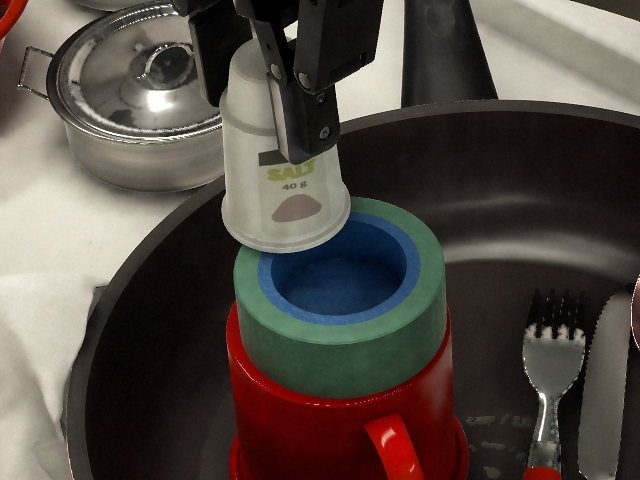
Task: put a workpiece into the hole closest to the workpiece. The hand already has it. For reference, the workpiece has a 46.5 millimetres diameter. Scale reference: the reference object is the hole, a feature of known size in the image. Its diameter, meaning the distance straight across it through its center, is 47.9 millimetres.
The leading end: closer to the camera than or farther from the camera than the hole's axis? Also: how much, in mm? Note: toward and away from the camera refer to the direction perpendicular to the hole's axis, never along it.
Farther, 30.8 mm
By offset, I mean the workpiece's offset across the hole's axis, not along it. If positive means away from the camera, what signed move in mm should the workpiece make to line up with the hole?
-30.8 mm
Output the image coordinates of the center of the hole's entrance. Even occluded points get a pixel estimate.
[338, 266]
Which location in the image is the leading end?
[286, 209]
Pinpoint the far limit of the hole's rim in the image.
[334, 220]
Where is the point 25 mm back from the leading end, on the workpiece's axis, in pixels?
[280, 157]
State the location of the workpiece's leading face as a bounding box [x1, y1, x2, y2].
[222, 166, 350, 253]
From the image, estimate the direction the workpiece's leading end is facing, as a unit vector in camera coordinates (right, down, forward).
[0.07, 0.73, 0.68]
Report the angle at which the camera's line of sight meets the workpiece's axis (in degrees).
48°
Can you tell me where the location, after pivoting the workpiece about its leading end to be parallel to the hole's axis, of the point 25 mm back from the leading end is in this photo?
[281, 157]
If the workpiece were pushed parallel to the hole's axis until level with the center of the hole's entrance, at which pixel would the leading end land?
[286, 211]
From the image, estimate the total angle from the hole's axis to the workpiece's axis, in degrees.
0°
